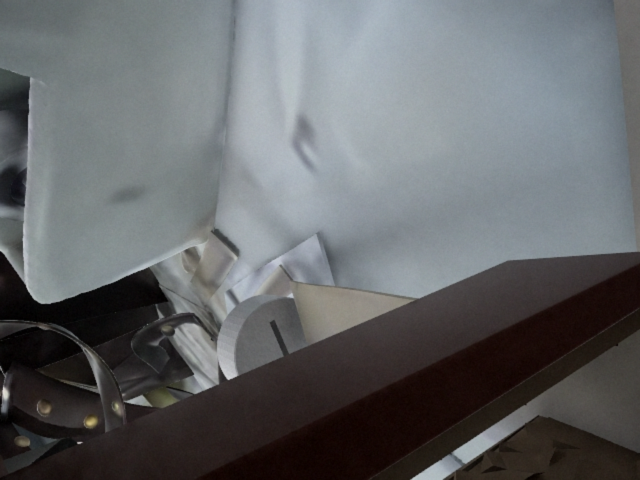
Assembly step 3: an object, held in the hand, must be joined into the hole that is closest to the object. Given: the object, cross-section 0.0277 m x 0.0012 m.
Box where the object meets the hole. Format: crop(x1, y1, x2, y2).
crop(200, 200, 480, 480)
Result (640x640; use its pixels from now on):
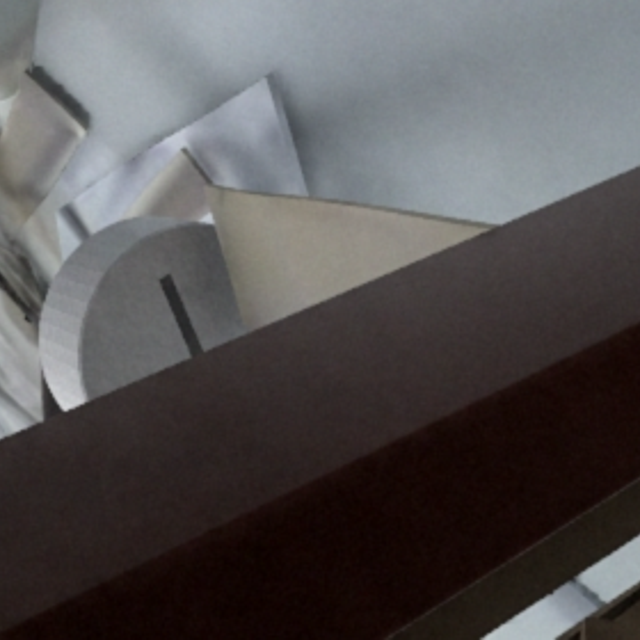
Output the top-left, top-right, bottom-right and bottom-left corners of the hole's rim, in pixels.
[158, 280], [170, 273], [227, 407], [216, 414]
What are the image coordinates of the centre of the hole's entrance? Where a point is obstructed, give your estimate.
[193, 344]
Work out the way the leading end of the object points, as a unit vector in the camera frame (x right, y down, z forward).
[-0.26, 0.07, 0.96]
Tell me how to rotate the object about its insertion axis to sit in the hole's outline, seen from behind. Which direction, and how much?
Counterclockwise, 8.5 degrees
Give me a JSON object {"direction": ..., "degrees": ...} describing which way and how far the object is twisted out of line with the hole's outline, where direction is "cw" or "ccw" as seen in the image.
{"direction": "cw", "degrees": 8.5}
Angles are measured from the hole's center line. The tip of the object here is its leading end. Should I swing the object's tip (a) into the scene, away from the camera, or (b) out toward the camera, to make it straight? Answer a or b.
b
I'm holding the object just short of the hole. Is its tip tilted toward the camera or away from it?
Away from the camera.
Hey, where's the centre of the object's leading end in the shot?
[225, 253]
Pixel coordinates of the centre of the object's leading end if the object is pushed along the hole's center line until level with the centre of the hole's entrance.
[217, 251]
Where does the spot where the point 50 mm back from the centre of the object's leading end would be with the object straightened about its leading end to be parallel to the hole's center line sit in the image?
[382, 283]
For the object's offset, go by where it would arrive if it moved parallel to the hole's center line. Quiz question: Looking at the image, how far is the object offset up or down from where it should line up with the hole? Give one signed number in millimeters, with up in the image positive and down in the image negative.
+18.0 mm
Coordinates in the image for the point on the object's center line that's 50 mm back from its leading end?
[299, 277]
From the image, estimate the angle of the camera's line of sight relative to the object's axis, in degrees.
13.3°
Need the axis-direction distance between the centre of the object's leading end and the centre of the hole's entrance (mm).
3.1 mm
